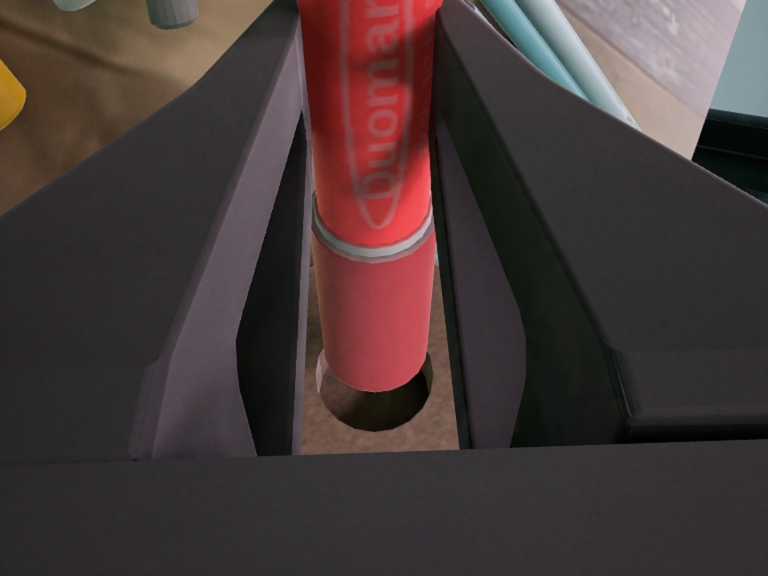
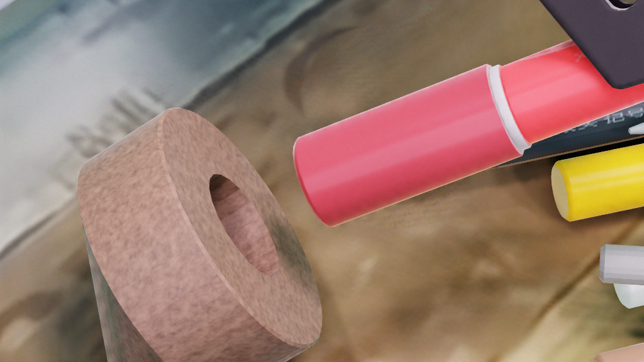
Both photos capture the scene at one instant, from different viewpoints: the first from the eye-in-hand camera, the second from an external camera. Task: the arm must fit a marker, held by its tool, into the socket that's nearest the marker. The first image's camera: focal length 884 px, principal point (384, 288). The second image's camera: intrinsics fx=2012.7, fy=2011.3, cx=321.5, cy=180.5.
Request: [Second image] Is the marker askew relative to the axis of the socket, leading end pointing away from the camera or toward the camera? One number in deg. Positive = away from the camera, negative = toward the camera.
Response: -1
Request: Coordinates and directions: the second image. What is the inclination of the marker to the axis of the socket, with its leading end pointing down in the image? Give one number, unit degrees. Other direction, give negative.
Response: -10
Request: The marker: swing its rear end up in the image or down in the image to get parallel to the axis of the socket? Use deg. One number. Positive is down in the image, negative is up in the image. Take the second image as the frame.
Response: -10
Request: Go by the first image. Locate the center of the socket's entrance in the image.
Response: (374, 373)
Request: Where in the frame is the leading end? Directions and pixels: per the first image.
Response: (375, 347)
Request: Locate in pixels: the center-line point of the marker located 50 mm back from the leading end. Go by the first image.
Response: (372, 182)
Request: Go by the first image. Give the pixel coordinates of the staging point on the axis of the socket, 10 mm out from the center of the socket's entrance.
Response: (374, 359)
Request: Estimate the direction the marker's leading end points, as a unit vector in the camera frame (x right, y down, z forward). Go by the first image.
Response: [0.00, 0.54, 0.84]
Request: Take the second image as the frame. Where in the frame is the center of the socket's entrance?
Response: (244, 224)
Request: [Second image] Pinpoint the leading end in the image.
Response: (311, 183)
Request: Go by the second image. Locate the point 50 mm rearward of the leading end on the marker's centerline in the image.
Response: (535, 98)
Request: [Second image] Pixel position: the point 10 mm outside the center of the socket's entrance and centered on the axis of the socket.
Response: (283, 201)
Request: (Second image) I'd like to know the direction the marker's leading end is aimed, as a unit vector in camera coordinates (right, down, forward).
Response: [-0.90, 0.35, 0.26]
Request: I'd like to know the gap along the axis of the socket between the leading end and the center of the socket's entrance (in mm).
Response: 17 mm
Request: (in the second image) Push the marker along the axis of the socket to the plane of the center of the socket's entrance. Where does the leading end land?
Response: (244, 225)
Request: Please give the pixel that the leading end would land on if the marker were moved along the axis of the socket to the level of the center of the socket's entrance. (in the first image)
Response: (374, 373)
